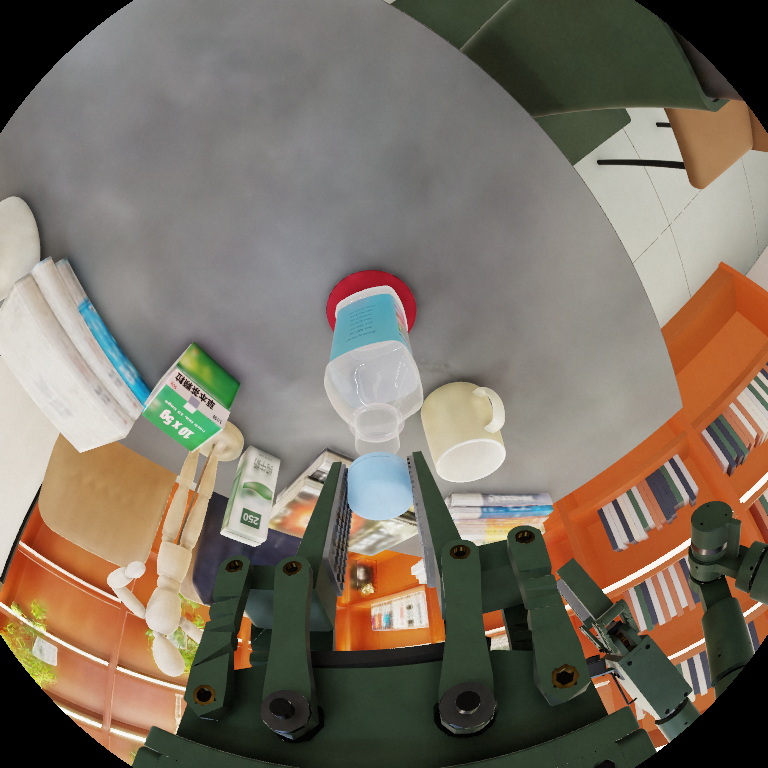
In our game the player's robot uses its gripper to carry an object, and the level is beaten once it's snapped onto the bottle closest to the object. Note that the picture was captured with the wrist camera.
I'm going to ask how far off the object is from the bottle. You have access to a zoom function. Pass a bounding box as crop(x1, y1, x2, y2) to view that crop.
crop(290, 370, 480, 560)
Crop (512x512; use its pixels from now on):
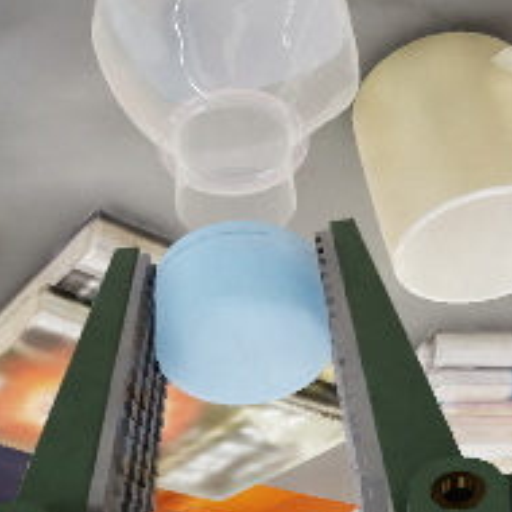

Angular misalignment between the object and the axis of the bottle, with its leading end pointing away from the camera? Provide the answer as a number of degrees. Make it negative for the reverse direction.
9

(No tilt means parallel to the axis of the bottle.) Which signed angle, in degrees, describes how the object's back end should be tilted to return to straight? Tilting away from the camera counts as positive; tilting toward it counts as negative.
+9°

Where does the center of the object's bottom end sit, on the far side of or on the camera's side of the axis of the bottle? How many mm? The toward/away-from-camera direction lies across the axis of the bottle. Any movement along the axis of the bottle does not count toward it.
Camera's side, 3.6 mm
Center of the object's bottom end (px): (239, 280)
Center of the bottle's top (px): (233, 147)
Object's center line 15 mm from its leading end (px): (243, 341)
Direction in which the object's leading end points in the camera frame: [-0.06, -0.50, 0.86]
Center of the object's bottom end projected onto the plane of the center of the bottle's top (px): (232, 136)
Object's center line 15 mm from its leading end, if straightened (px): (243, 348)
